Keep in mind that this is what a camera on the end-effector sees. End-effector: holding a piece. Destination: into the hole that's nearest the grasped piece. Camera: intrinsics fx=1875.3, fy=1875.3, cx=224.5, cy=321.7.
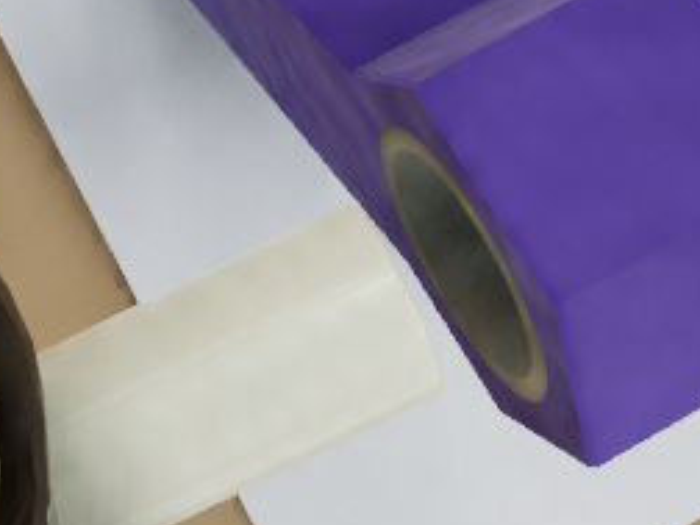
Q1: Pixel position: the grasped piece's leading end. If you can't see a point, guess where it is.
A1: x=397, y=296

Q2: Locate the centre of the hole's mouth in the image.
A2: x=460, y=264

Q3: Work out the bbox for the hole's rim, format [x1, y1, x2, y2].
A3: [393, 148, 531, 378]

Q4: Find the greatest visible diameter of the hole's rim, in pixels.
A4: 261 px

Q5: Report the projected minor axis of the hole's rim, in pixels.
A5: 62 px

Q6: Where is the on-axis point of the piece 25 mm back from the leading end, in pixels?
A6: x=83, y=449

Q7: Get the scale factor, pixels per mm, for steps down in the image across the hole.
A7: 12.5

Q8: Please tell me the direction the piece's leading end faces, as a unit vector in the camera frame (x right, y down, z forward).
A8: [0.90, -0.44, 0.04]

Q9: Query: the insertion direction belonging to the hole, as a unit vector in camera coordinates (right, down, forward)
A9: [0.87, -0.48, 0.11]

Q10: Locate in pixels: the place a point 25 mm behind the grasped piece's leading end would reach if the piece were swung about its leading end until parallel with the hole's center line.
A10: x=91, y=466

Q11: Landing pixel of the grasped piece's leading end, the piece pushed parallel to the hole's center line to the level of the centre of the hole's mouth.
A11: x=499, y=240

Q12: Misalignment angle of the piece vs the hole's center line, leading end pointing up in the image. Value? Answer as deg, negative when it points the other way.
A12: -3

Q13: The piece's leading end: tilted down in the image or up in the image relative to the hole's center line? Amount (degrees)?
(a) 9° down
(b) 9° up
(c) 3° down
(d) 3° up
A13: c

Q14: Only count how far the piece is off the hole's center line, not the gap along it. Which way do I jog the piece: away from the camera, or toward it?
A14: away

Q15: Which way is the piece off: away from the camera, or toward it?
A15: toward

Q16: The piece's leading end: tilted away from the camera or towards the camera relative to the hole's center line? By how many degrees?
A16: towards, 4°

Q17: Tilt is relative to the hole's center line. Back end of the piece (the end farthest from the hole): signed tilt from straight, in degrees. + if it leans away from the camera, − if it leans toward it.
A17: 4°
